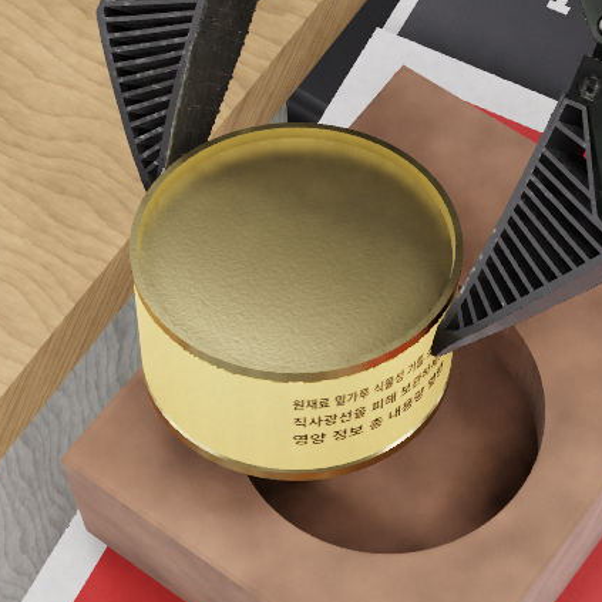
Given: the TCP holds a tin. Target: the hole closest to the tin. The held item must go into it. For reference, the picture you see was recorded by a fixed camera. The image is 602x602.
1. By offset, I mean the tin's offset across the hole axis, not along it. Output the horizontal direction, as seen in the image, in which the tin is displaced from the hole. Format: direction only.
left
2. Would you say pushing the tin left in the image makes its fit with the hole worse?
Yes
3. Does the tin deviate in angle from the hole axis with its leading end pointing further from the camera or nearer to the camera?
Nearer
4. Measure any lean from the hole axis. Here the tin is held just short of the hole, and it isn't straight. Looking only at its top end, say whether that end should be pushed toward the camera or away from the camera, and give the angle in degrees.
Toward the camera, 11.4°
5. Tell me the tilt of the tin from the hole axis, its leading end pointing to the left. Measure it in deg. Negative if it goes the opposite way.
2.3
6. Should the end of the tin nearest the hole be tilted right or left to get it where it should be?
right
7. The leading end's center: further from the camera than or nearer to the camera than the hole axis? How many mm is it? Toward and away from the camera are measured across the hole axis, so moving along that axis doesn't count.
Further, 11.3 mm
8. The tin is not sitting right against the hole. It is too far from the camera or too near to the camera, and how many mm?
Too far from the camera, by 11.3 mm.
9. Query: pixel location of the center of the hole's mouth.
(387, 406)
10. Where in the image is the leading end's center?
(297, 352)
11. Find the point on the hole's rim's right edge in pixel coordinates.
(545, 400)
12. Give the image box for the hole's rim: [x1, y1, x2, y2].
[231, 269, 545, 553]
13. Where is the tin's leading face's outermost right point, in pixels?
(452, 350)
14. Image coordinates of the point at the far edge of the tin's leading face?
(293, 236)
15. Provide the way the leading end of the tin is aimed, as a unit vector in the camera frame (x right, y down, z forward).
[-0.01, 0.60, 0.80]
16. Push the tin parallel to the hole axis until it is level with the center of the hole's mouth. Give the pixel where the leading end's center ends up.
(298, 367)
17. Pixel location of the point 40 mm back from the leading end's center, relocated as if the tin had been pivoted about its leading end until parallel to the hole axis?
(290, 270)
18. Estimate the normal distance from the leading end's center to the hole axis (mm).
24.0 mm
